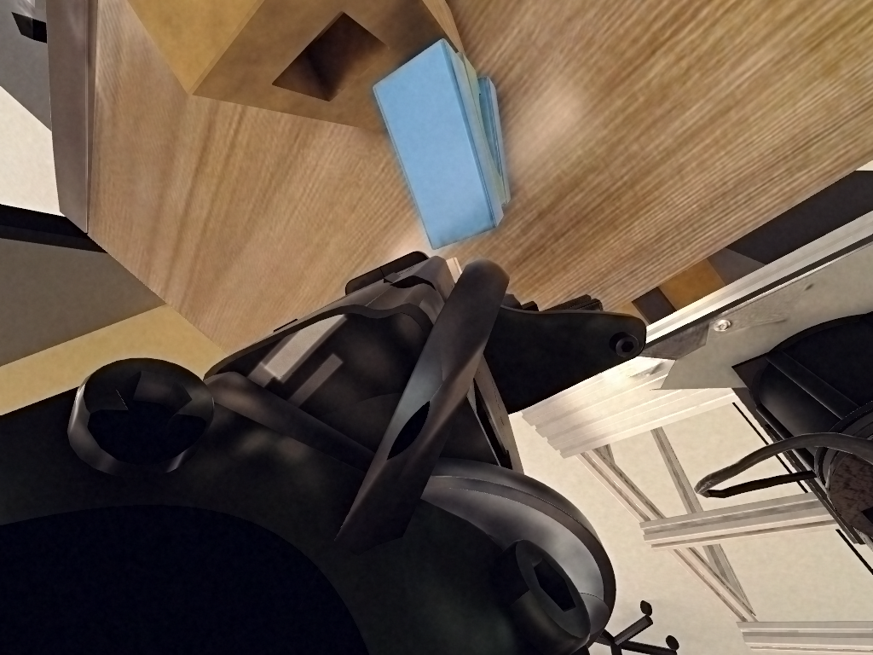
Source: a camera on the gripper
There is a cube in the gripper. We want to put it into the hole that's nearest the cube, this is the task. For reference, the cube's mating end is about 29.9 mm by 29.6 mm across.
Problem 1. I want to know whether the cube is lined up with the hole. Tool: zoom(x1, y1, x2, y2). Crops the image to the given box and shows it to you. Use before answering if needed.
zoom(70, 0, 520, 450)
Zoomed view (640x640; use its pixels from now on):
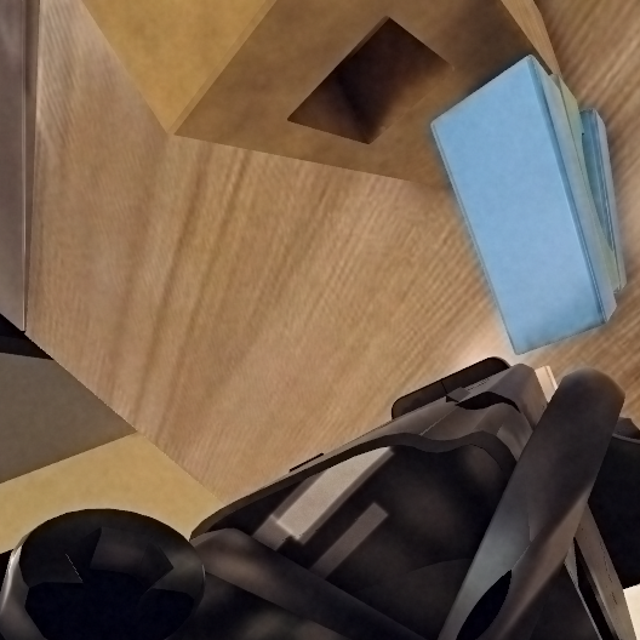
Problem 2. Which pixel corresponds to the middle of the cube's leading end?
(504, 385)
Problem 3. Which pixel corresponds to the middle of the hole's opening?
(375, 92)
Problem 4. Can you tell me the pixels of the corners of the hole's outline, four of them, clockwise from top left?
(385, 14), (456, 68), (369, 144), (285, 120)
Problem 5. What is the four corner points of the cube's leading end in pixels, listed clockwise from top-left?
(451, 408), (544, 364), (548, 365), (473, 400)
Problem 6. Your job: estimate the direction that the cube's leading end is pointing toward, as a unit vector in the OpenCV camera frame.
[-0.42, -0.89, -0.17]
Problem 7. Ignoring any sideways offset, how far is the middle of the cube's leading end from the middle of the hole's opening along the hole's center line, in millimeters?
81 mm
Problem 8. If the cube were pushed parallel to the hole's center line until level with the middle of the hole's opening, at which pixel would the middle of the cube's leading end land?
(364, 93)
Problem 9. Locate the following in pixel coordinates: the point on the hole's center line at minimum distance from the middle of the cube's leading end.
(512, 380)
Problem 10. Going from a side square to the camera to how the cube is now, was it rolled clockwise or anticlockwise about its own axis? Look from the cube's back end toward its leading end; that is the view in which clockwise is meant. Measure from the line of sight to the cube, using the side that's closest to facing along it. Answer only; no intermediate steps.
Anticlockwise
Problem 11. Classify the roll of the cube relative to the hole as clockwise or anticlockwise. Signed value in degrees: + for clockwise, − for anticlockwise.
17
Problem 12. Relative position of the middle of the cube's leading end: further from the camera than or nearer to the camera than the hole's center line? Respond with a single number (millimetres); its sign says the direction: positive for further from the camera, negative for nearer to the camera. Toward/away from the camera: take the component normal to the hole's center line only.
-2
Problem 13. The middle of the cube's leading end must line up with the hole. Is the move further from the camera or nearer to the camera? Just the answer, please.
Further
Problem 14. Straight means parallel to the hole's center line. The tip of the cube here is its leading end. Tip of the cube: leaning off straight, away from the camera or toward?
Away
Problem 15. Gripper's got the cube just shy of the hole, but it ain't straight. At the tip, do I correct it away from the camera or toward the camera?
Toward
